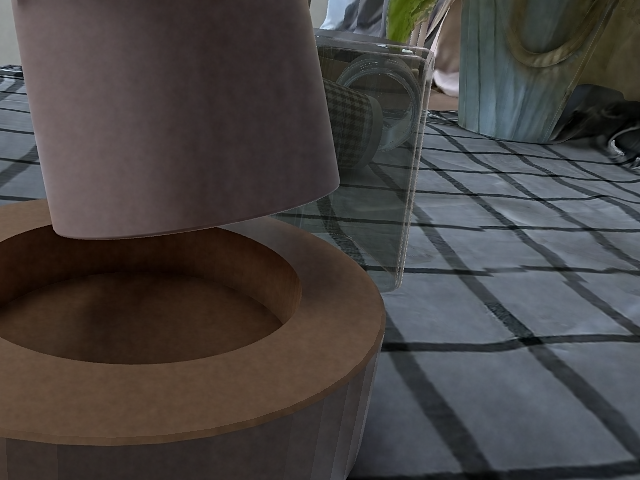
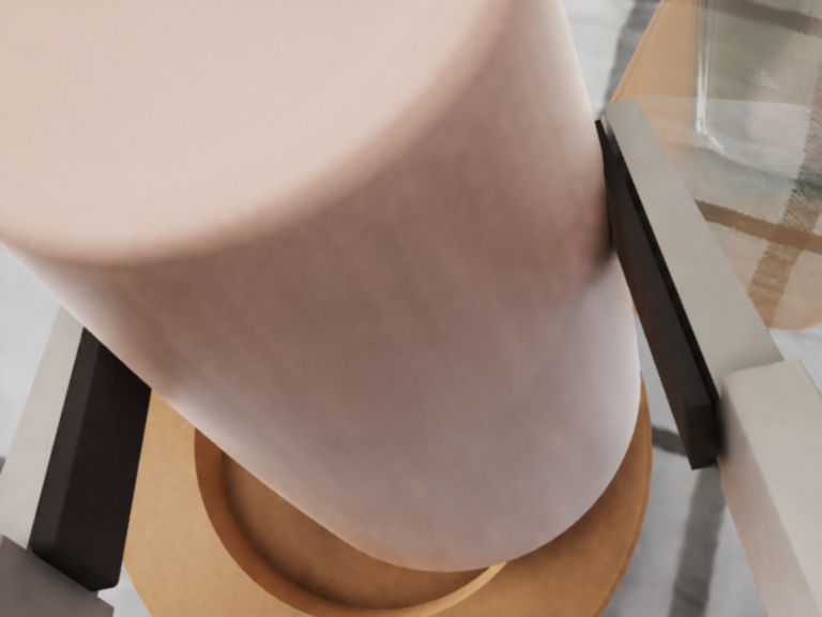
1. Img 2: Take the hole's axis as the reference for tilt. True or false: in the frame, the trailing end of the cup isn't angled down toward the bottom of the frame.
True

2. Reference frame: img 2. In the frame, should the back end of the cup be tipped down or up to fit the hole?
down

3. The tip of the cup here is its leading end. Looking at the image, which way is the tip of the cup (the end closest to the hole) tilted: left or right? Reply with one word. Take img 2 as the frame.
right

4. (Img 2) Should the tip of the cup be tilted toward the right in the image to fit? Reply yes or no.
no

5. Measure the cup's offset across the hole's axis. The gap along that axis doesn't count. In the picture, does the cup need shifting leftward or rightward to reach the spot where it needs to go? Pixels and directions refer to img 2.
It needs shifting leftward.

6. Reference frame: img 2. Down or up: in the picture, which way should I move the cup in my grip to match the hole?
down

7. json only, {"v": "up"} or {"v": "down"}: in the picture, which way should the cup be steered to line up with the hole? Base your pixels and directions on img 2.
{"v": "down"}
